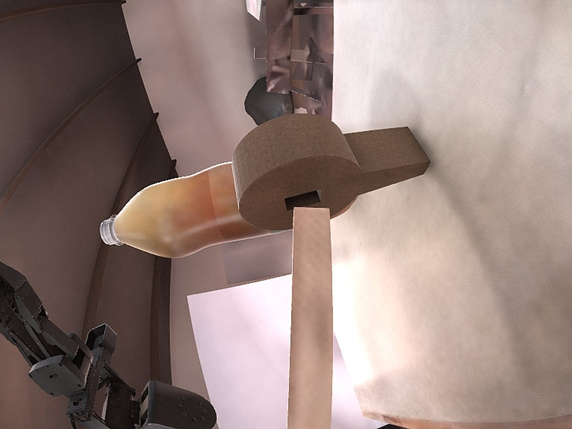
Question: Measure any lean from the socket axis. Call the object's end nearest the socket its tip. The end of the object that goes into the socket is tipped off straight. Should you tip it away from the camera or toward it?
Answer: toward
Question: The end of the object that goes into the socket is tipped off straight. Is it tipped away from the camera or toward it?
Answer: away
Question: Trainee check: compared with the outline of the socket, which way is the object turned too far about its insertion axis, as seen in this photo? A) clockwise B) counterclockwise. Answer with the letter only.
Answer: A
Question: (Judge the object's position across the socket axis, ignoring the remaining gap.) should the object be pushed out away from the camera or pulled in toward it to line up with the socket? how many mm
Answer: pushed out away from the camera, 11 mm
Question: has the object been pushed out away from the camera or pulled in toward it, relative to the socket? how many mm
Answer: pulled in toward the camera, 11 mm
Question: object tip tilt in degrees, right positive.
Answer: 15
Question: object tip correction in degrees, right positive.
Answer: -15
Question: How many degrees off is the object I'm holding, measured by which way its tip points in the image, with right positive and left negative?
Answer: 15°
